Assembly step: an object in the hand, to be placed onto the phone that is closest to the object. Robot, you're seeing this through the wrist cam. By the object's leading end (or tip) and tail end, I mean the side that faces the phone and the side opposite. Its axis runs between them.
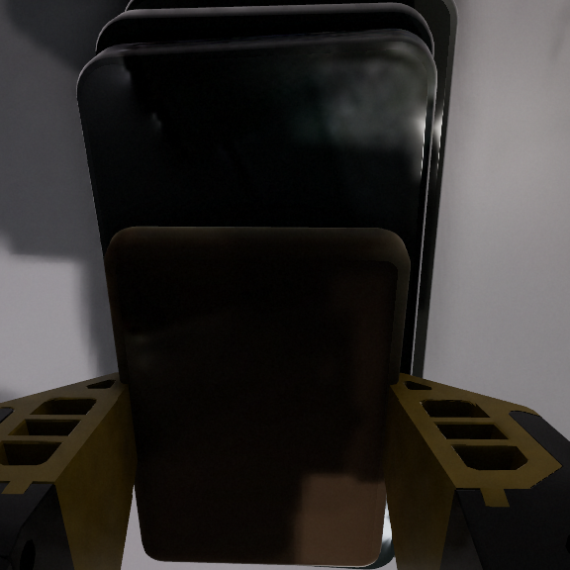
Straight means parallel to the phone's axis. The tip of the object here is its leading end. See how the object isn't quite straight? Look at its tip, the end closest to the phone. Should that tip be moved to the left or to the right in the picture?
Right
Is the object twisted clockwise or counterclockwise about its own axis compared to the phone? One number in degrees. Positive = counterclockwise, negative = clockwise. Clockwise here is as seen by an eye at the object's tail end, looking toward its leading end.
-1
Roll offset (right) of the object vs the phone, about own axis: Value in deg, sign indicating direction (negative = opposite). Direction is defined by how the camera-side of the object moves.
1
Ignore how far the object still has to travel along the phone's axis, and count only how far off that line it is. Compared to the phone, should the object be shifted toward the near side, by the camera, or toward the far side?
Toward the near side, 6 mm.
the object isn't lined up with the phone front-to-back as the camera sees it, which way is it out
back, away from the camera
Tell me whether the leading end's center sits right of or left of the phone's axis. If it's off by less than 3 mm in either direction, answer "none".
none
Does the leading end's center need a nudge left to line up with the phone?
yes
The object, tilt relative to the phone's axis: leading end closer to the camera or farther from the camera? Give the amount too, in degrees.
1 degree farther
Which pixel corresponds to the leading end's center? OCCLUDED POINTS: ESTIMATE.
(258, 398)
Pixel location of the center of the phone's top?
(260, 361)
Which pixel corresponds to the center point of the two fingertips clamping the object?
(258, 391)
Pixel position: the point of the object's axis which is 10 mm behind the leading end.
(258, 425)
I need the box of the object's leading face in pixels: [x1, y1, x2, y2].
[112, 220, 402, 534]
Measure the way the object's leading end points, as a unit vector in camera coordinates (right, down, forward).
[0.05, -0.50, 0.87]
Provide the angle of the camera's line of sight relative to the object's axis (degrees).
39
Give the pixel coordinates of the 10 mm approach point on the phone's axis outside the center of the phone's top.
(256, 387)
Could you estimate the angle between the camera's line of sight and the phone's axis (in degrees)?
37
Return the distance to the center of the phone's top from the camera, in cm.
18.0 cm
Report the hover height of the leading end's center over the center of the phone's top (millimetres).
7
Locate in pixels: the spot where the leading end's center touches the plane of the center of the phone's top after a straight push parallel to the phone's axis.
(261, 381)
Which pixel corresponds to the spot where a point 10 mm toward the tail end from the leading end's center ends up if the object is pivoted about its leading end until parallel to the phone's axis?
(254, 425)
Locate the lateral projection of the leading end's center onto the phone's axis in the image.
(257, 378)
